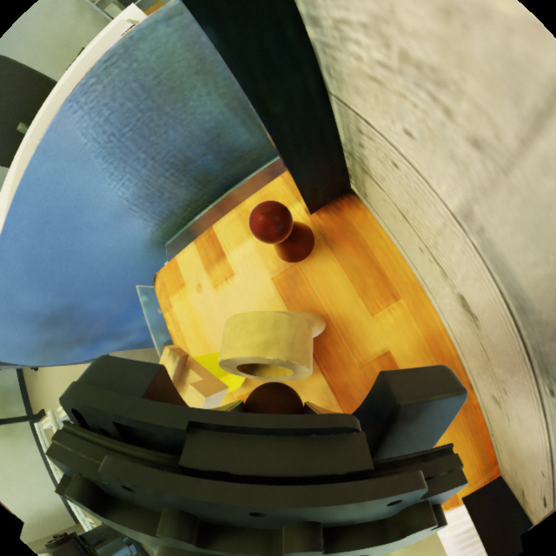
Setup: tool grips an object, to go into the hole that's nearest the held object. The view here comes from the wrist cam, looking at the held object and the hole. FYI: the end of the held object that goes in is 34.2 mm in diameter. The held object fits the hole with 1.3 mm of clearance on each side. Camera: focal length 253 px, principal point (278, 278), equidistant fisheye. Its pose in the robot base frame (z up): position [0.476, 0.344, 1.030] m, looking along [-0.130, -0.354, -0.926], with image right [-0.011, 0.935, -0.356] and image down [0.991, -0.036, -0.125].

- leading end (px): (276, 382)
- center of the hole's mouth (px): (264, 371)
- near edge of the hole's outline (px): (264, 363)
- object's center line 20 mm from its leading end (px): (273, 412)
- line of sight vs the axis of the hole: 76 degrees
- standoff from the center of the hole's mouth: 5.9 mm
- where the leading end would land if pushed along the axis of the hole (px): (277, 373)
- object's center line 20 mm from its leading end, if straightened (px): (274, 412)

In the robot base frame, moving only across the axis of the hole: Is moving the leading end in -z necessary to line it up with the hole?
no

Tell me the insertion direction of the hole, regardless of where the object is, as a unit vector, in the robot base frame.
[-0.88, -0.11, -0.45]

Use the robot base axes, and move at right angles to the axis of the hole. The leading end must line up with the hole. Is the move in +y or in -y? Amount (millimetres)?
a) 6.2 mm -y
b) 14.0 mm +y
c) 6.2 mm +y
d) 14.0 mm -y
a

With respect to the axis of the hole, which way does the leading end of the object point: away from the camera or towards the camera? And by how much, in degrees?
0 degrees

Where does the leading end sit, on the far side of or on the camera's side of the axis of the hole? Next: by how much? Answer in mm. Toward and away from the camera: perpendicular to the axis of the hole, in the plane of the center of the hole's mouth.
Can't tell exactly from this view: probably between 6.0 mm to the camera's side and 6.0 mm to the far side. I'd look again from closer, or from another side.
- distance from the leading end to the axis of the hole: 8.9 mm
